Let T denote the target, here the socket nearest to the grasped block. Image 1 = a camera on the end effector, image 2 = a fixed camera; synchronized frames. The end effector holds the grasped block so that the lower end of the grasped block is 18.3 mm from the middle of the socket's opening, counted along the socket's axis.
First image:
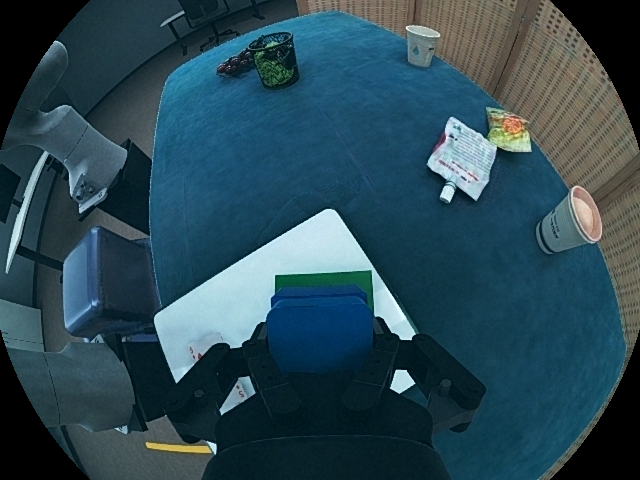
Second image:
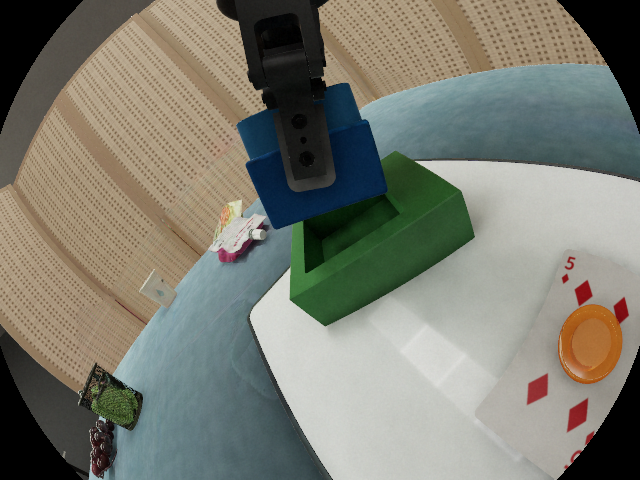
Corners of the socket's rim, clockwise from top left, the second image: (303, 220), (371, 173), (405, 210), (304, 274)
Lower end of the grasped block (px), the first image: (320, 323)
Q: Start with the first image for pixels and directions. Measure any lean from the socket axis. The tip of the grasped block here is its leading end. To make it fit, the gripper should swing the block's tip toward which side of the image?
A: Right
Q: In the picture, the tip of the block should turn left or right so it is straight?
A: right
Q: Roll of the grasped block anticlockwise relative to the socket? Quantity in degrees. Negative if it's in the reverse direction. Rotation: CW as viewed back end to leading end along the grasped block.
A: +0.3
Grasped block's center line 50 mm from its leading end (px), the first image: (321, 348)
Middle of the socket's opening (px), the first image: (323, 322)
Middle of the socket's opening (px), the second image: (343, 216)
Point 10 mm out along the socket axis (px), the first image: (321, 322)
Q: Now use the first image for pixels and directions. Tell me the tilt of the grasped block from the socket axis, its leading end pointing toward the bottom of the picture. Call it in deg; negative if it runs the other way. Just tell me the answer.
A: -17.1
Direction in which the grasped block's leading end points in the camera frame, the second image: [0.33, 0.84, 0.43]
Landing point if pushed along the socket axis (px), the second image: (343, 215)
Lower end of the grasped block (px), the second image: (327, 195)
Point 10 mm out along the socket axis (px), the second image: (334, 205)
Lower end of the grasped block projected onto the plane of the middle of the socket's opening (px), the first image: (323, 322)
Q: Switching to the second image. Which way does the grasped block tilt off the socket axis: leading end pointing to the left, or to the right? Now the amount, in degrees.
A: Left, 18.2°
